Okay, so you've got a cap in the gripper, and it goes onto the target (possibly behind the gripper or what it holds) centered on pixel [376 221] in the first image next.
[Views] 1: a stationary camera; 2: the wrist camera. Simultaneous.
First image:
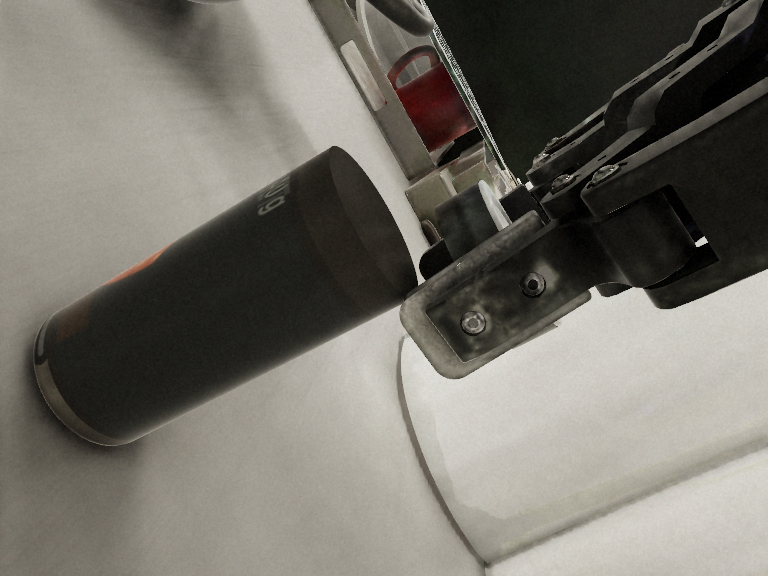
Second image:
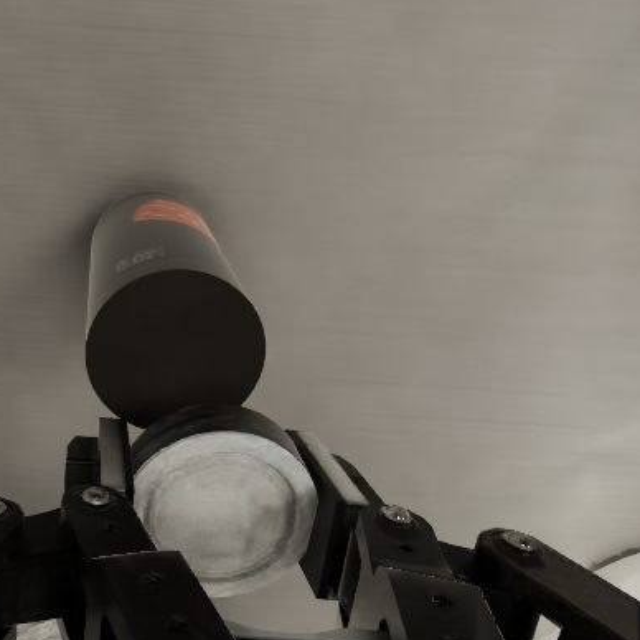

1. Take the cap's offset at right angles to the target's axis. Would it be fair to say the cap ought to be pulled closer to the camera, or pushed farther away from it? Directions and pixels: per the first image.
pulled
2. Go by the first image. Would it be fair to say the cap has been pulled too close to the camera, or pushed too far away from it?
pushed
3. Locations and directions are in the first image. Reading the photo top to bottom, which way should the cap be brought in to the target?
Toward the top
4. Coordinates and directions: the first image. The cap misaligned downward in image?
Yes
